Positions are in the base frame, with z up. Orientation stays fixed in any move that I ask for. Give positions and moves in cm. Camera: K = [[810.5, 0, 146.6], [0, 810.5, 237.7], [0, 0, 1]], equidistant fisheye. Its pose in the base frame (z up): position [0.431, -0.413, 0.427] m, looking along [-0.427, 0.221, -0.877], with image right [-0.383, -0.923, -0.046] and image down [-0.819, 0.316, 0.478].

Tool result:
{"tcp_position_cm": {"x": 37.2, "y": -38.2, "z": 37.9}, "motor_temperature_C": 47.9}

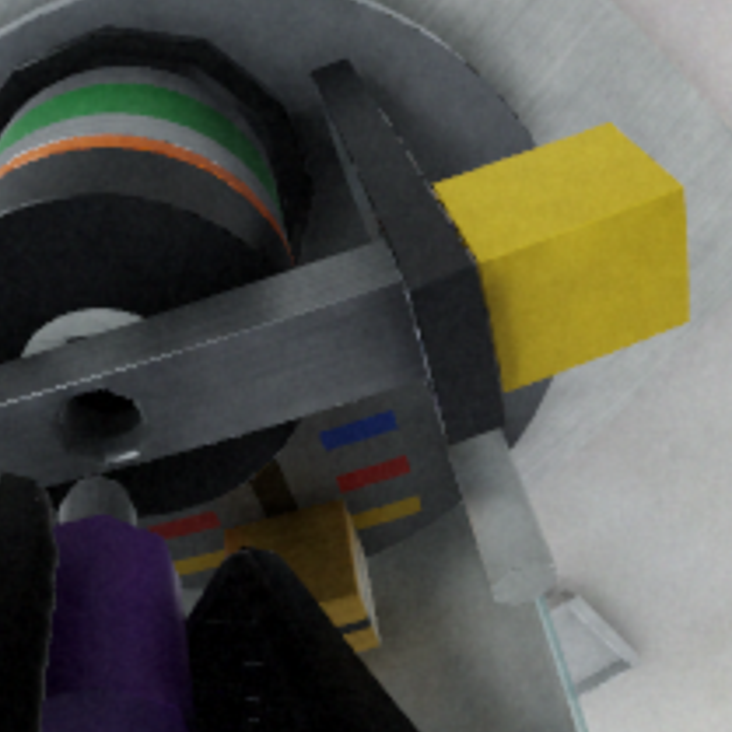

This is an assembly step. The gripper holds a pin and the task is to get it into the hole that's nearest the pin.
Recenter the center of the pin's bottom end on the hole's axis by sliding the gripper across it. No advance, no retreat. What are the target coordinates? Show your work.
Now at {"x": 37.2, "y": -38.2, "z": 37.9}
Move by {"x": 0.7, "y": -0.3, "z": 0.0}
x: 37.2 + 0.7 = 37.9
y: -38.2 - 0.3 = -38.5
z: 37.9 + 0.0 = 37.9
Final answer: {"x": 37.9, "y": -38.5, "z": 37.9}
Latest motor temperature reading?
47.9 C
